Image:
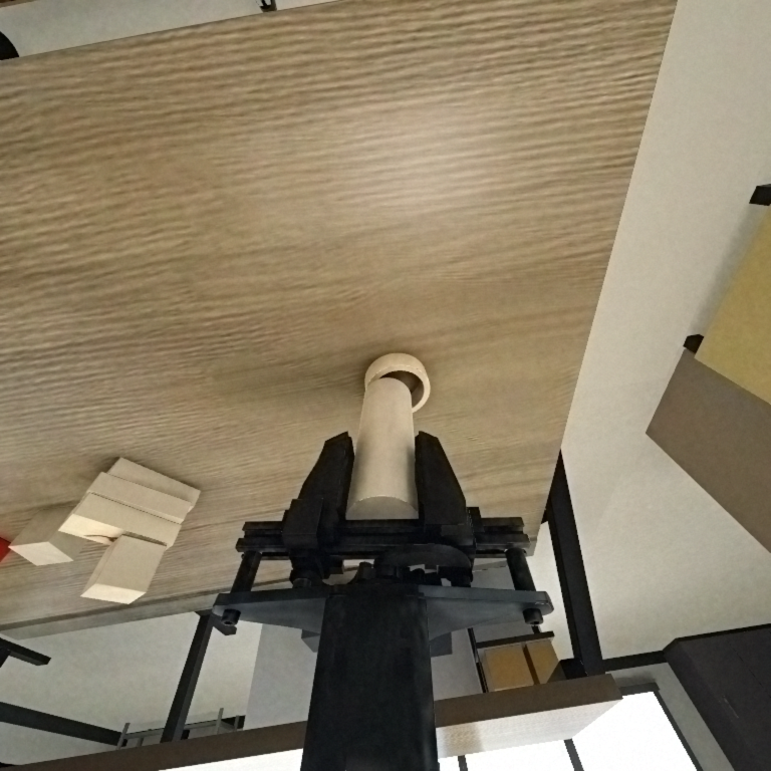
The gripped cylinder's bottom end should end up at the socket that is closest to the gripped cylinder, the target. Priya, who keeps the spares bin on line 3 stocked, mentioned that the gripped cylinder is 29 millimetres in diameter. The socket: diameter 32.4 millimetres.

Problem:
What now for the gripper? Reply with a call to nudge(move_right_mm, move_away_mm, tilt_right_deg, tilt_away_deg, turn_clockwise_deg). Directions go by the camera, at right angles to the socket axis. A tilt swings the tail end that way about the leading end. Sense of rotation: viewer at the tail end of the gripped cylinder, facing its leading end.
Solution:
nudge(7.1, -0.5, 6, 7, 0)
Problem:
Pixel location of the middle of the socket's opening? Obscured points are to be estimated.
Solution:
(398, 392)
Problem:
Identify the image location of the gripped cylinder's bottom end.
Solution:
(387, 398)
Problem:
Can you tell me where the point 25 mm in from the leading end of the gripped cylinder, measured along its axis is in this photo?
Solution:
(386, 421)
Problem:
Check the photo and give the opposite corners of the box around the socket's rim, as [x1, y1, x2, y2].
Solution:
[372, 370, 423, 412]
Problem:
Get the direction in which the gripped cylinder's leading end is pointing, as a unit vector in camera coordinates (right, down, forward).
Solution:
[0.03, -0.49, 0.87]
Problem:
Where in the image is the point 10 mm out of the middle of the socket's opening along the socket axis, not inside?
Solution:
(400, 402)
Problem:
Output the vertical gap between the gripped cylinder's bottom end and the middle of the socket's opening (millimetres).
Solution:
3.0
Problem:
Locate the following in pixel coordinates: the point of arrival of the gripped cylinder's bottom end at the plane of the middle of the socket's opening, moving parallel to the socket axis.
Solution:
(387, 395)
